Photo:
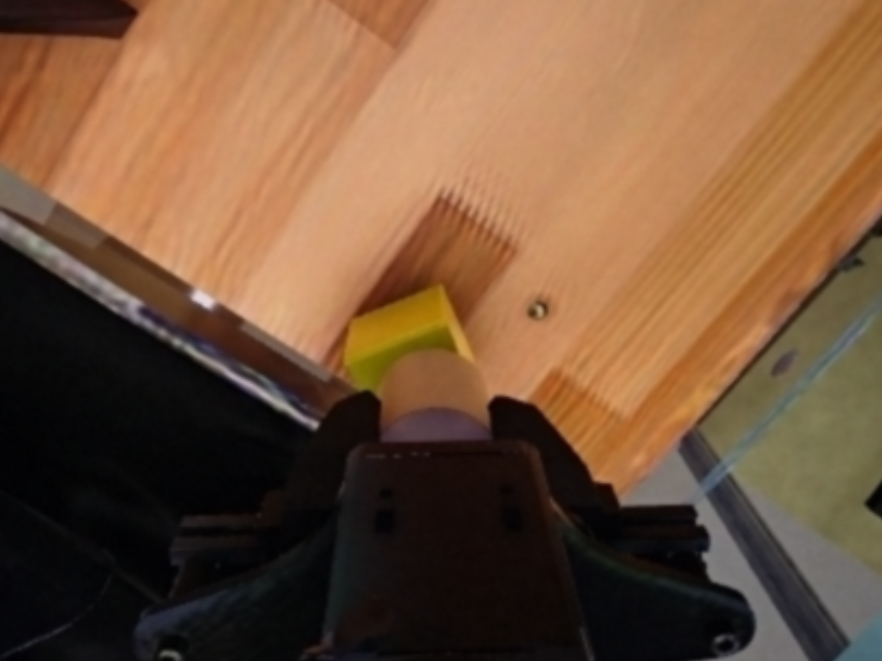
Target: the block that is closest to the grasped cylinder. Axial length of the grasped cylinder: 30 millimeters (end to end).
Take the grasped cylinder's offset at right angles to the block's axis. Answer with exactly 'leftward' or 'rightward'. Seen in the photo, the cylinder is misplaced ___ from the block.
rightward
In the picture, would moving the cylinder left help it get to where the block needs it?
Yes
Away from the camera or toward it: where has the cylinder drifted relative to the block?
Away from it
